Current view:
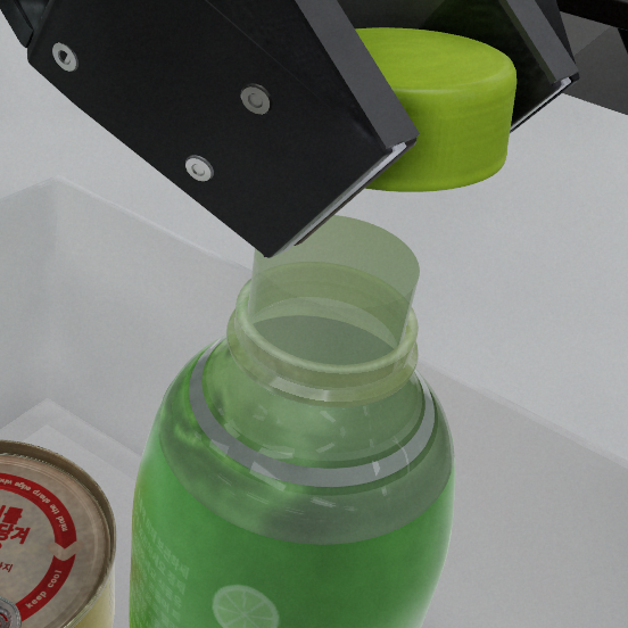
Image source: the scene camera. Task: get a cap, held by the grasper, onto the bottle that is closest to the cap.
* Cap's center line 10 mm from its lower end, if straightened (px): (408, 75)
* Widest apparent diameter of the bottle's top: 166 px
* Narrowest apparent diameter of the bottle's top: 90 px
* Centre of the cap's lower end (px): (393, 147)

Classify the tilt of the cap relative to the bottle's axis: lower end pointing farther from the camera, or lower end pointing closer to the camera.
Closer

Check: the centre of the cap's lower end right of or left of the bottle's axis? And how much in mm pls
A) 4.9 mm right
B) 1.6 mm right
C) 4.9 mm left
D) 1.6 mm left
A

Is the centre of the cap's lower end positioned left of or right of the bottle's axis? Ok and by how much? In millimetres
Right, 4.9 mm
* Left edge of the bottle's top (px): (254, 242)

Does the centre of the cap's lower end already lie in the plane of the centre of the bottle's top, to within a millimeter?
No
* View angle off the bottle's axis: 57°

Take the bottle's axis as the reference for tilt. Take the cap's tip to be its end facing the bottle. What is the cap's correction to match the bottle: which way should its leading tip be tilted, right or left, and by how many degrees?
Left, 6 degrees

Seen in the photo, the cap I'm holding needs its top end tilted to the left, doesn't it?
No
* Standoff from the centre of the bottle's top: 21.3 mm
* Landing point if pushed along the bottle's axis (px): (366, 276)

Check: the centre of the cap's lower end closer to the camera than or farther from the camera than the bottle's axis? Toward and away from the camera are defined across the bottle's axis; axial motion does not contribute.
Closer
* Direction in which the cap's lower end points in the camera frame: [-0.02, 0.82, 0.57]
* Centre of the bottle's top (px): (337, 258)
